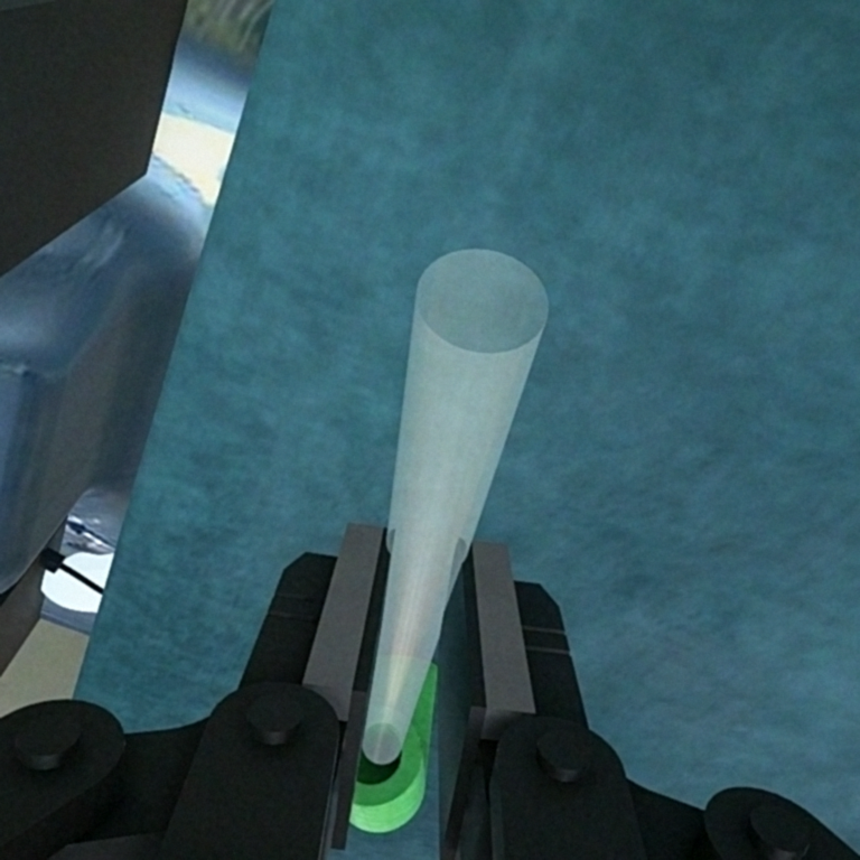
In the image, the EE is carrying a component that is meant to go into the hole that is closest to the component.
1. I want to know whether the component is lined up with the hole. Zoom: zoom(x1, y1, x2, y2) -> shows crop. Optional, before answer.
zoom(280, 650, 460, 830)
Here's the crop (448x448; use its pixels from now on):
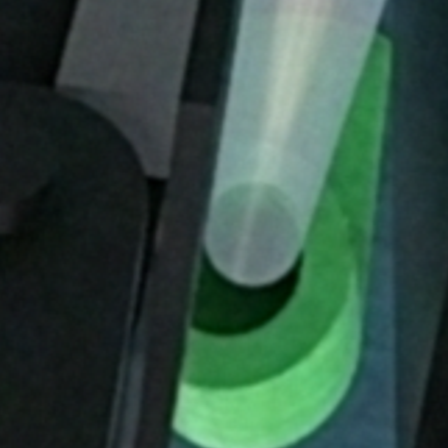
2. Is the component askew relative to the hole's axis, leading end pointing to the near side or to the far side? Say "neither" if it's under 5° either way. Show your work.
Leading end at [253, 232]
50 mm back along its center line: [278, 125]
If it were straight, that would be at [216, 66]
The difference has a component of 71.9 px to the near side
At about 10.71 px/mm, that's 71.9 / 10.71 = 6.7 mm
Its tail end leans asin(6.7 / 50) = 8° that way, so its leading end points to the far side
Answer: far side
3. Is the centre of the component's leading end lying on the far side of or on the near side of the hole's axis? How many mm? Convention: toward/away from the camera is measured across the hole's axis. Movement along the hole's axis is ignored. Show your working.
Leading end at [253, 232], hole at [229, 258]
Gap along the axis ≈ 4.3 mm
Pushed straight in, it lands at [256, 244]
Its miss has a component of 6.1 px to the far side
Scale that way ≈ 9.06 px/mm
Offset = 6.1 / 9.06 = 0.7 mm
Answer: 0.7 mm to the far side
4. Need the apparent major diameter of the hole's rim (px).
153
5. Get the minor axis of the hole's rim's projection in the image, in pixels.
144
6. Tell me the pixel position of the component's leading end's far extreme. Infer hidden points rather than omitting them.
[242, 182]
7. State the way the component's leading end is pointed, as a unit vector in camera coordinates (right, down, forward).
[-0.09, 0.51, 0.85]
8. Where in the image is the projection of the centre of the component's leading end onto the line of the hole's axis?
[226, 247]
